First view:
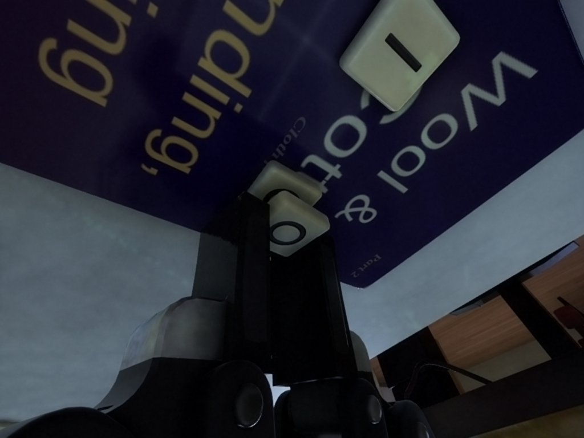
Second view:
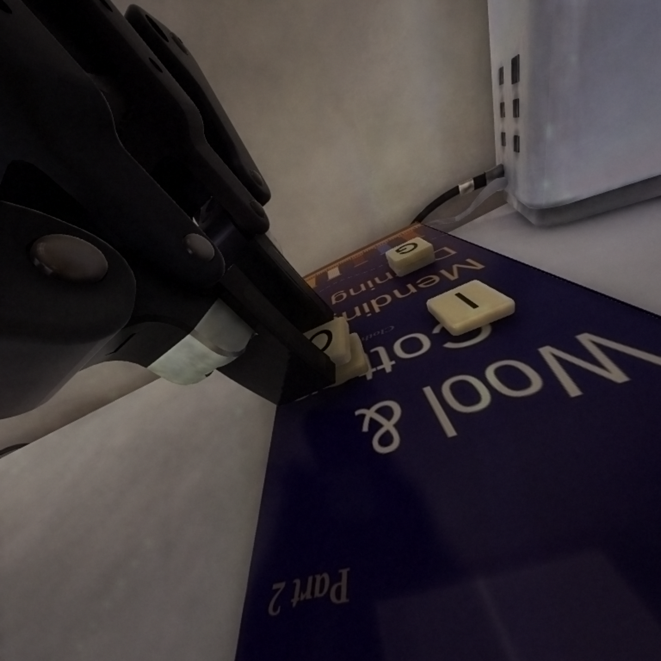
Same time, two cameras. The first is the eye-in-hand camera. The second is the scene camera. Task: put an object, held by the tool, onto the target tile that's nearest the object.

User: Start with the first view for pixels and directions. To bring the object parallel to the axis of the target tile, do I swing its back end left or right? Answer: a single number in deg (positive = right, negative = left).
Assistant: 1
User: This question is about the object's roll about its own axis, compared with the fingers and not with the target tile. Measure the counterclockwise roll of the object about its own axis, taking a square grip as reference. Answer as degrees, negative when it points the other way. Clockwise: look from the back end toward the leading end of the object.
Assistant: 0
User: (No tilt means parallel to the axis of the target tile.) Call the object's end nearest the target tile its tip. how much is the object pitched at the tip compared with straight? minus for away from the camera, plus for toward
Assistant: +6°
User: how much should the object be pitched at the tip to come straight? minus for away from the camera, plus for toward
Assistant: -6°
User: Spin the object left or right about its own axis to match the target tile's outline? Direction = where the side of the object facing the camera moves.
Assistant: left
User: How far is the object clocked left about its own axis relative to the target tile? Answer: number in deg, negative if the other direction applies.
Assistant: -7
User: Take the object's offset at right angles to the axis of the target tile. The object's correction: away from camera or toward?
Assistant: Toward the camera.
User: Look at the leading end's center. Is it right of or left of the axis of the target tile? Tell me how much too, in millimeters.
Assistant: right, 0.1 mm
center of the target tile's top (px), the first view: (281, 204)
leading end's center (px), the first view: (284, 221)
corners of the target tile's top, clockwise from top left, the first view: (272, 165), (325, 194), (288, 234), (236, 213)
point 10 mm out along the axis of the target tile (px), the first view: (285, 227)
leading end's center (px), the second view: (325, 350)
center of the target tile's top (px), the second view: (336, 354)
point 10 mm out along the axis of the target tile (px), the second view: (324, 335)
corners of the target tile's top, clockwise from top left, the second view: (312, 348), (356, 330), (366, 363), (312, 383)
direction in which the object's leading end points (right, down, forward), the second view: [0.50, 0.66, 0.55]
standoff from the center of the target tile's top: 5.2 mm
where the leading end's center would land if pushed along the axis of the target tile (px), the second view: (331, 360)
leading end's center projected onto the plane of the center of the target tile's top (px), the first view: (282, 210)
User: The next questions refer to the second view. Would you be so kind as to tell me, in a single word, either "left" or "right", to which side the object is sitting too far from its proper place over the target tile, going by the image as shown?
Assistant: left
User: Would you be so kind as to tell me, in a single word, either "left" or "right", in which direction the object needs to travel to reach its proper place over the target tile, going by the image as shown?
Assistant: right
